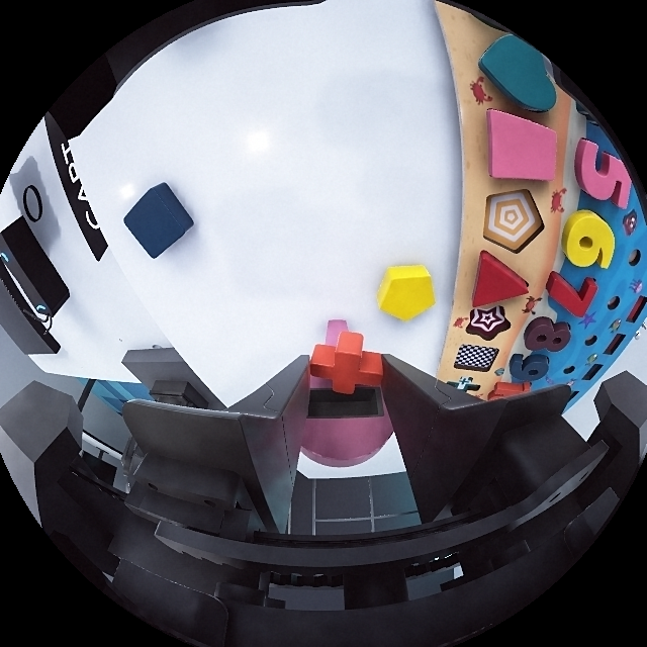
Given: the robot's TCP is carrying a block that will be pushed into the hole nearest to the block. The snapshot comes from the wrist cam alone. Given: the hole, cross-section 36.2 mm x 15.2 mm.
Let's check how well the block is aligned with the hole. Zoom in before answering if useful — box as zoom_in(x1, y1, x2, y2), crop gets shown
zoom_in(280, 300, 410, 430)
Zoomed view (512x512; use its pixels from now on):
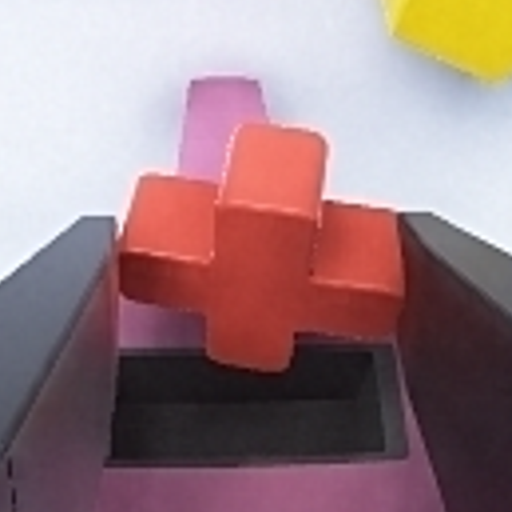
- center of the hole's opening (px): (243, 404)
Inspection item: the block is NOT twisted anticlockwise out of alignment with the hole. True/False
True
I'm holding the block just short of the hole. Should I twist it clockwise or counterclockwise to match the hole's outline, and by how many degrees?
Counterclockwise, 12 degrees.
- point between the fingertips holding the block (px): (247, 257)
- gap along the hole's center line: 4.4 mm
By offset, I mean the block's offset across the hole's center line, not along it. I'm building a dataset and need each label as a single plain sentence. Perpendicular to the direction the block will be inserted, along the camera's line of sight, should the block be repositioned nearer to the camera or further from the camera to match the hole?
It should be repositioned nearer to the camera.
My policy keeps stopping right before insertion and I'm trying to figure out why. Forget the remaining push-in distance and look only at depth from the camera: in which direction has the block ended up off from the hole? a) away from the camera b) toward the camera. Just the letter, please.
a
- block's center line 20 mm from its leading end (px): (265, 239)
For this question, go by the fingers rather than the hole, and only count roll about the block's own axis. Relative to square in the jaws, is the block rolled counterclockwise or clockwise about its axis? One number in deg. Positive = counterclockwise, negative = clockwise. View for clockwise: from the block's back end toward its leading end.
-12
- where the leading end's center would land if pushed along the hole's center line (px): (250, 346)
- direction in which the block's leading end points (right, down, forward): [-0.01, 0.71, 0.70]
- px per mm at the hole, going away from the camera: 6.8
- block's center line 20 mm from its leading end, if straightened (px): (265, 239)
